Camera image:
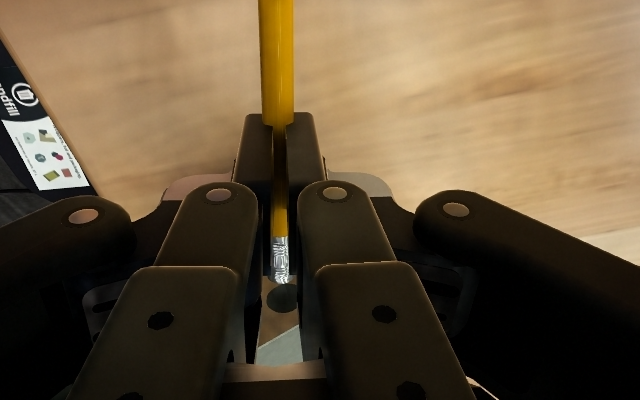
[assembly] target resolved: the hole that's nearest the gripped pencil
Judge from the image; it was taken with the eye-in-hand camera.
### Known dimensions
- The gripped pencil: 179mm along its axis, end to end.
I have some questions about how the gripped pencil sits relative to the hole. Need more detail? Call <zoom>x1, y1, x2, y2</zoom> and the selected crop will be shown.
<zoom>180, 160, 370, 350</zoom>
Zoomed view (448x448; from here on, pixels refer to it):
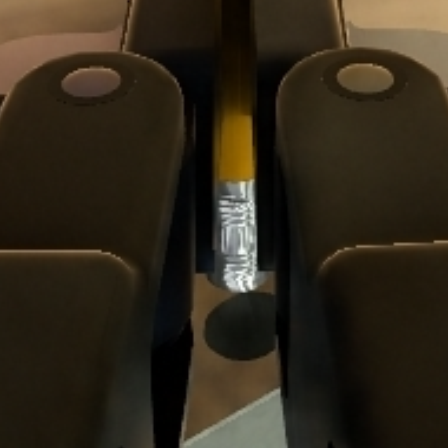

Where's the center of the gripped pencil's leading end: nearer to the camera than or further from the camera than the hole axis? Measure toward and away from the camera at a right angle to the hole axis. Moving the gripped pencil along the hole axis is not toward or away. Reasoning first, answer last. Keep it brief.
Leading end at (237, 273), hole at (247, 324)
Gap along the axis ≈ 4.8 mm
Pushed straight in, it lands at (244, 300)
Its miss has a component of 23.7 px further from the camera
Scale that way ≈ 6.27 px/mm
Offset = 23.7 / 6.27 = 3.8 mm
=> further

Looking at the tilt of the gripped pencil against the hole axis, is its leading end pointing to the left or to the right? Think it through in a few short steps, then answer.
Leading end at (237, 273)
20 mm back along its center line: (234, 129)
If it were straight, that would be at (203, 147)
The difference has a component of 35.3 px to the right
At about 9.27 px/mm, that's 35.3 / 9.27 = 3.8 mm
Its rear end leans asin(3.8 / 20) = 11° that way, so its leading end points to the left
=> left

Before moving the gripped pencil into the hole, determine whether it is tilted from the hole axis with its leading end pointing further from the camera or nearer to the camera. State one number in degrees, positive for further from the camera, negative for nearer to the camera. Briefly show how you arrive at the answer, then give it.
If it were straight, the gripped pencil would be seen about 44° from end-on
It's seen about 51° from end-on
Its rear end leans 51 - 44 = 7° further from the camera, so its leading end points nearer to the camera
=> -7

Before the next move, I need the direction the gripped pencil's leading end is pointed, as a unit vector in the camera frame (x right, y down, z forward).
[-0.03, 0.87, 0.49]

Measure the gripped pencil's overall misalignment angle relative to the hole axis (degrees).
13°
